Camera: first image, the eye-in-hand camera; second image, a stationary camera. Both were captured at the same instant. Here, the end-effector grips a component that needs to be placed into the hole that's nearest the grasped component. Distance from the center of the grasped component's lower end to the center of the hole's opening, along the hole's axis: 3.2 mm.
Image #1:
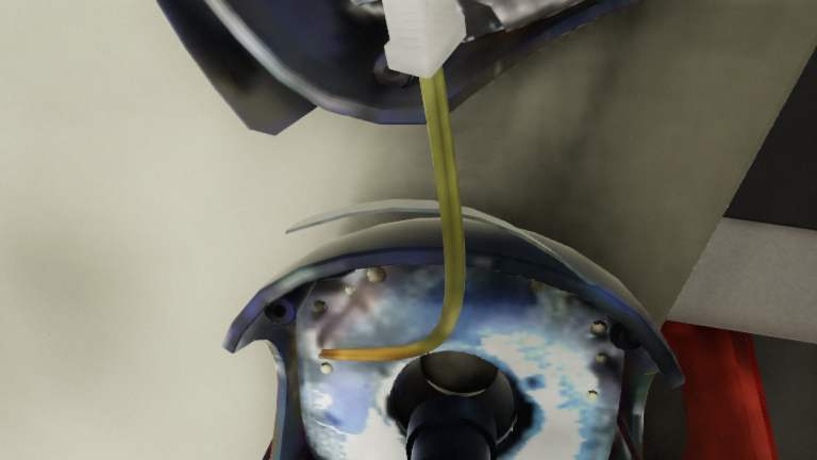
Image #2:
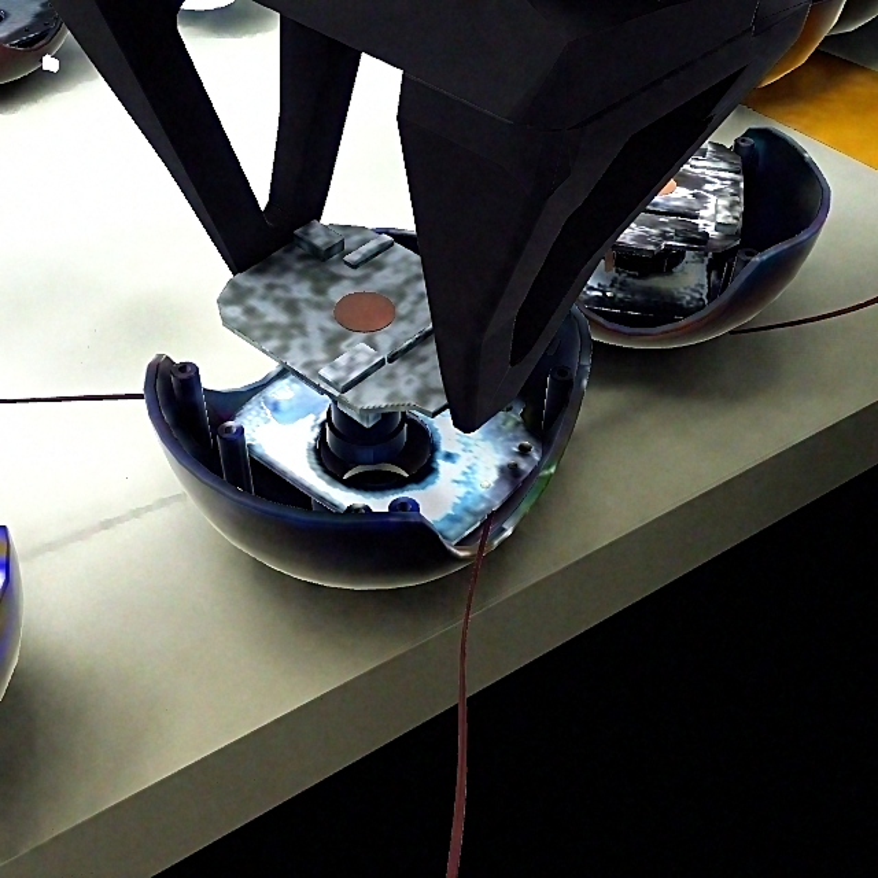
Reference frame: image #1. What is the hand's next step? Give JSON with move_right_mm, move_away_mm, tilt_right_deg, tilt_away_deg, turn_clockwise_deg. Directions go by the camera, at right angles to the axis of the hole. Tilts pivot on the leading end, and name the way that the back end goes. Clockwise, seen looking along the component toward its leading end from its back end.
{"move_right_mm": -0.4, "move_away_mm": -2.5, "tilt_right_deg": -4, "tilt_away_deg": -2, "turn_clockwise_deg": 0}

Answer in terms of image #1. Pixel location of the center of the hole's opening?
[453, 405]

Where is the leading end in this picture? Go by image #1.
[452, 427]

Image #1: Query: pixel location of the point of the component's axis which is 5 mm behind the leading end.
[451, 446]

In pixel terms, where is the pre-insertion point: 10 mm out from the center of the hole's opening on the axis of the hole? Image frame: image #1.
[448, 440]

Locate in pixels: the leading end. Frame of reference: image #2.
[366, 437]

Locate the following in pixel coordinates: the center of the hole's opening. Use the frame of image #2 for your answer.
[374, 442]

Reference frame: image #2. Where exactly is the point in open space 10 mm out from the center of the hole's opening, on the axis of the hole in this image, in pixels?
[373, 406]

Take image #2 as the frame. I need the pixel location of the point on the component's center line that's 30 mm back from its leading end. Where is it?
[364, 326]

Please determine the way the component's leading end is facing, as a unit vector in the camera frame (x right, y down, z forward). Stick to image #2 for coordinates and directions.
[-0.04, 0.68, 0.74]

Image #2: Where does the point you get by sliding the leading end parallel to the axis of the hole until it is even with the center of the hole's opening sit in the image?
[367, 448]

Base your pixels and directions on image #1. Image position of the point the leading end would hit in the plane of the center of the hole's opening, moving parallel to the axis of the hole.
[453, 416]
